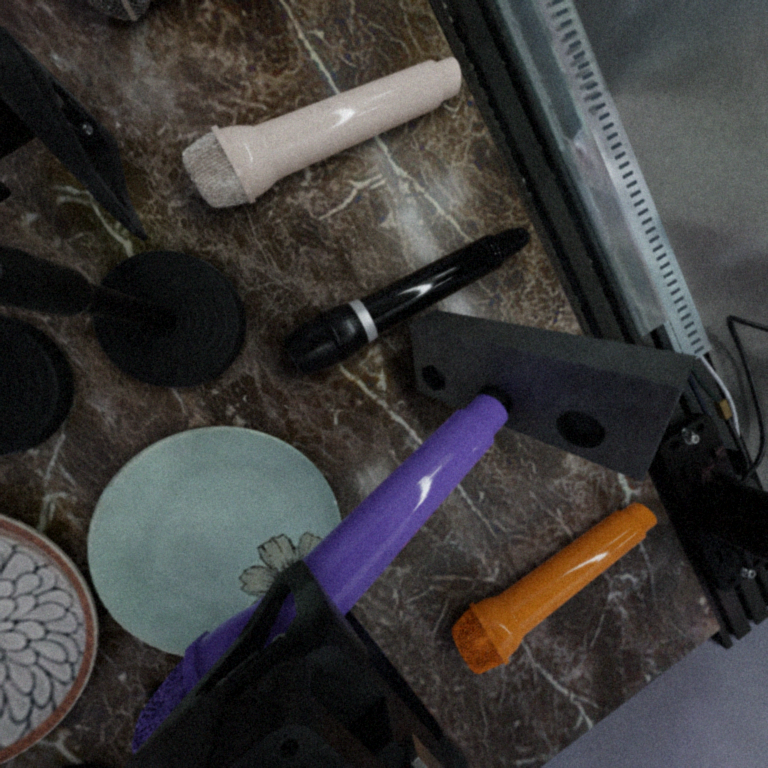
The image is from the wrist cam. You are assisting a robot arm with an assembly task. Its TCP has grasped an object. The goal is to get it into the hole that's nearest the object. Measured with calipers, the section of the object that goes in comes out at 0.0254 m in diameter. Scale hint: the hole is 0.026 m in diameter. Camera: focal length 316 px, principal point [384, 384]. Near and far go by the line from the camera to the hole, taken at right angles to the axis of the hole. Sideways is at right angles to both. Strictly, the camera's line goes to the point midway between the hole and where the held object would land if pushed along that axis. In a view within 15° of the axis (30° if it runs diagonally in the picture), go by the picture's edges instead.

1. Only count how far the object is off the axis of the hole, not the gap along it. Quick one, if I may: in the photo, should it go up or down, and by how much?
Up, 2.7 mm
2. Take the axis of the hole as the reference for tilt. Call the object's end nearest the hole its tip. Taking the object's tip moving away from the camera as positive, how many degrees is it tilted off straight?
-12°
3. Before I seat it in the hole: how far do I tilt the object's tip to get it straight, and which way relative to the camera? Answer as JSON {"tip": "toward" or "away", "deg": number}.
{"tip": "away", "deg": 12}
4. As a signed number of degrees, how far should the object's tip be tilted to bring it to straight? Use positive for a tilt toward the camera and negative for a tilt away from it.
-12°
